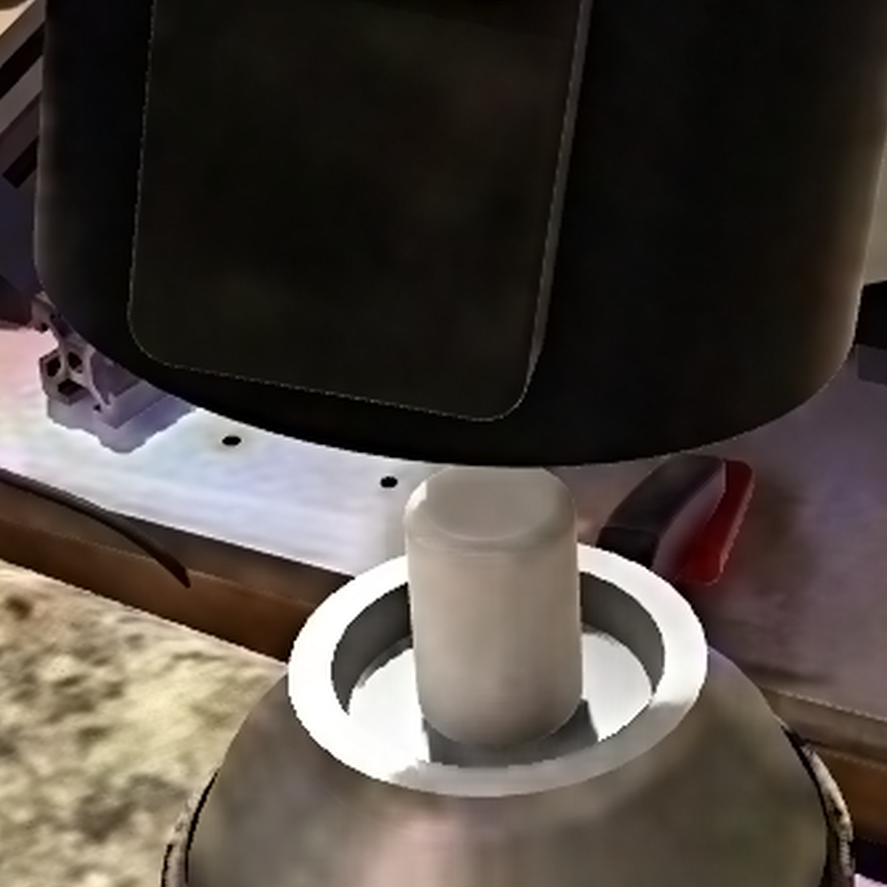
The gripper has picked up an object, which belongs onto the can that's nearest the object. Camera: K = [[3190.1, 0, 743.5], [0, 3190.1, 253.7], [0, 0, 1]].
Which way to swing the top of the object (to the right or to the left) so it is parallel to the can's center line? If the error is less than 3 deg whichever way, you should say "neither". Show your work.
Bottom at [450, 271]
10 mm back along its center line: [467, 125]
If it were straight, that would be at [441, 131]
The difference has a component of 25.8 px to the right
At about 16.3 px/mm, that's 25.8 / 16.3 = 1.6 mm
Its top leans asin(1.6 / 10) = 9° that way, so its bottom points to the left
Answer: left
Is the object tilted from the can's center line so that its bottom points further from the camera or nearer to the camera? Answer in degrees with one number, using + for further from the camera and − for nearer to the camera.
-5
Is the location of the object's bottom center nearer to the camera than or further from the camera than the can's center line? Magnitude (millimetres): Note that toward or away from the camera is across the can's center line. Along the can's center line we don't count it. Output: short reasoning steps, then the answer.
Bottom at [450, 271], can at [489, 499]
Gap along the axis ≈ 24.1 mm
Pushed straight on, it lands at [470, 580]
Its miss has a component of 79.9 px nearer to the camera
Scale that way ≈ 8.58 px/mm
Offset = 79.9 / 8.58 = 9.3 mm
Answer: 9.3 mm nearer
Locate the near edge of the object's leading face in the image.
[467, 470]
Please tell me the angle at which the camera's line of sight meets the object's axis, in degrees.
65
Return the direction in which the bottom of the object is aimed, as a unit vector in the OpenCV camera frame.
[-0.14, 0.90, 0.41]
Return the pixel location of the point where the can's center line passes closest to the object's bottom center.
[471, 197]
